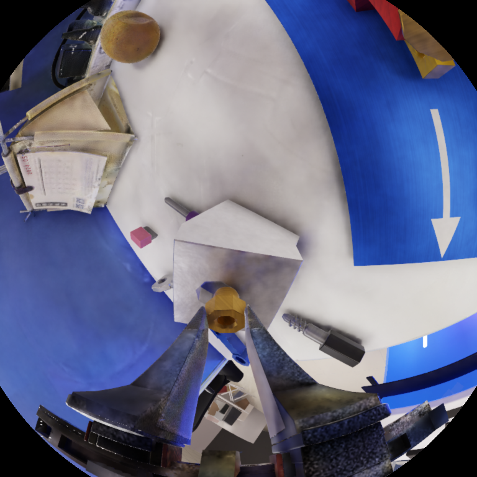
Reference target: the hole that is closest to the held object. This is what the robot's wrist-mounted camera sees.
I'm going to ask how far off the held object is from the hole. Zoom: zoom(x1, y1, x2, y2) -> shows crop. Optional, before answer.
zoom(150, 230, 270, 350)
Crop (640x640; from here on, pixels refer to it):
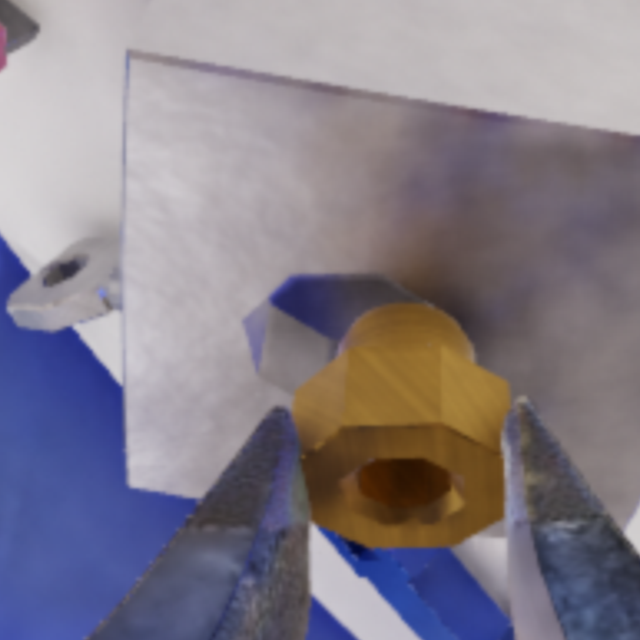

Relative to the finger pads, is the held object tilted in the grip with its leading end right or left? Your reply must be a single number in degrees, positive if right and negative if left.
0

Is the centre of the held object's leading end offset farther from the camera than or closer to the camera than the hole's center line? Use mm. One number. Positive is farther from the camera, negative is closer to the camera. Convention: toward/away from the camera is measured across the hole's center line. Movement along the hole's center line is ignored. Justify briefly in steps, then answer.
Leading end at (406, 341), hole at (348, 347)
Gap along the axis ≈ 0.4 mm
Pushed straight in, it lands at (406, 338)
Its miss has a component of 12.3 px closer to the camera
Scale that way ≈ 5.71 px/mm
Offset = 12.3 / 5.71 = 2.2 mm
So: -2.2

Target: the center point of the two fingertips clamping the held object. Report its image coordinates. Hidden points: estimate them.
(403, 437)

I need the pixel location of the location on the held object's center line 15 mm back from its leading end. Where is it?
(404, 441)

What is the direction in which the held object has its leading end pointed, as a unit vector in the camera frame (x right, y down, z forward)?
[-0.03, -0.51, 0.86]

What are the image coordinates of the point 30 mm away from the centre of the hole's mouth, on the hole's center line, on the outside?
(330, 558)

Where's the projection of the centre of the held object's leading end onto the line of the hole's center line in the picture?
(348, 349)

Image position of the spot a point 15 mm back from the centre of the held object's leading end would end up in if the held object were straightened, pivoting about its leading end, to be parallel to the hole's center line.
(403, 439)
